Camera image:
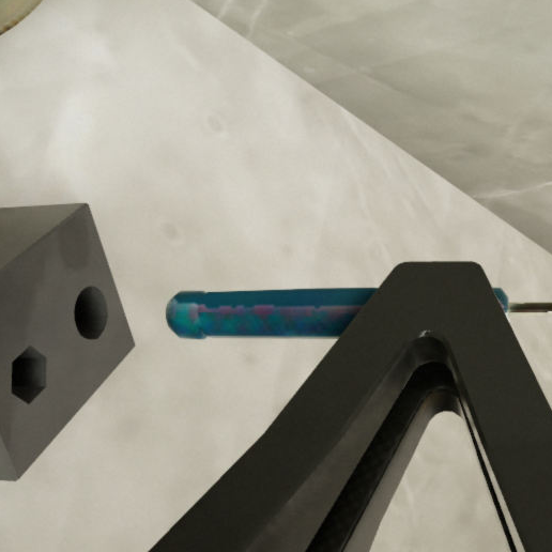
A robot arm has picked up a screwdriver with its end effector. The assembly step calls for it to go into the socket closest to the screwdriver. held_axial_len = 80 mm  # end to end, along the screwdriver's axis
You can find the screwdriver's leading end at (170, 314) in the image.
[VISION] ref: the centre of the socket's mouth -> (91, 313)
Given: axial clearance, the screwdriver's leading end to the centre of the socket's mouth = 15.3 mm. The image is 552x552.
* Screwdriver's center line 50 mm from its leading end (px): (474, 310)
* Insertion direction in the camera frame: [-0.96, 0.06, 0.29]
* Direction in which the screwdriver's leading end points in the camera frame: [-0.98, 0.04, 0.20]
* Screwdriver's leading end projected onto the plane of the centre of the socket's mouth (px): (90, 315)
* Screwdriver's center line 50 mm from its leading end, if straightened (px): (469, 309)
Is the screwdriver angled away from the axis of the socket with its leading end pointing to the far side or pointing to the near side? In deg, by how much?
Near side, 5 degrees
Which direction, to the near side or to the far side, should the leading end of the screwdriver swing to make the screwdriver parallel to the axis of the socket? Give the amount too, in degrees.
Far side, 5 degrees
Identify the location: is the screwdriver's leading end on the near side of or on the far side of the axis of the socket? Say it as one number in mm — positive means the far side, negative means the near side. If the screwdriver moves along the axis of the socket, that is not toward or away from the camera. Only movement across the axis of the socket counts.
0
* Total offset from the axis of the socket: 0 mm
